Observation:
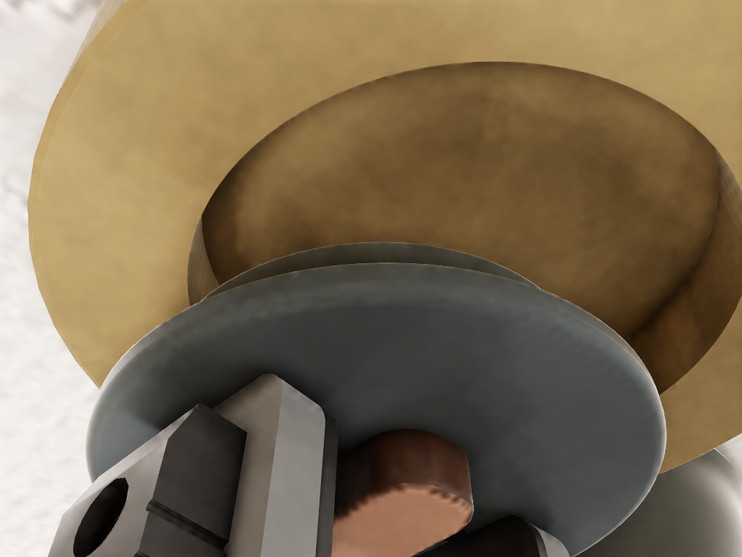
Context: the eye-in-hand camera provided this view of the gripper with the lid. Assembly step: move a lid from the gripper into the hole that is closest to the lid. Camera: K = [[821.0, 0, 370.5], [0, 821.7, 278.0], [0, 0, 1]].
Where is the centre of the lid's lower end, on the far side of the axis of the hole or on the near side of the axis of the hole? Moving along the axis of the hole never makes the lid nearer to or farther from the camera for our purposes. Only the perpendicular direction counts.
Far side
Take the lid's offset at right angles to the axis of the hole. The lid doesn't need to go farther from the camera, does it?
No, it doesn't.
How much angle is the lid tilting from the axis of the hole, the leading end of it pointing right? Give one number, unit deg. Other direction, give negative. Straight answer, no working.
-1
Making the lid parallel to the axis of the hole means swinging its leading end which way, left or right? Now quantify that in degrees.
Right, 1°
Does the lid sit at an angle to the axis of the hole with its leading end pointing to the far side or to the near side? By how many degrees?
Near side, 1°
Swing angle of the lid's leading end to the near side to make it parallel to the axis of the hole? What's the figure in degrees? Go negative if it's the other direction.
-1
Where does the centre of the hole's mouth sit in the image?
(464, 307)
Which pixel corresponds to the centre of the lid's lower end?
(374, 392)
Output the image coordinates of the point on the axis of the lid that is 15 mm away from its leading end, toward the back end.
(378, 508)
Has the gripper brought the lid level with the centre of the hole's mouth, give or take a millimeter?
No
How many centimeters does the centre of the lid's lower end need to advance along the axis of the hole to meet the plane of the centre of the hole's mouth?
0.85 cm
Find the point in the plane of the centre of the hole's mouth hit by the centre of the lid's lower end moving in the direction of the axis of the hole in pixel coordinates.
(373, 338)
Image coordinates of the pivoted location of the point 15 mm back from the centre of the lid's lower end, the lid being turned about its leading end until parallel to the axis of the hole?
(375, 507)
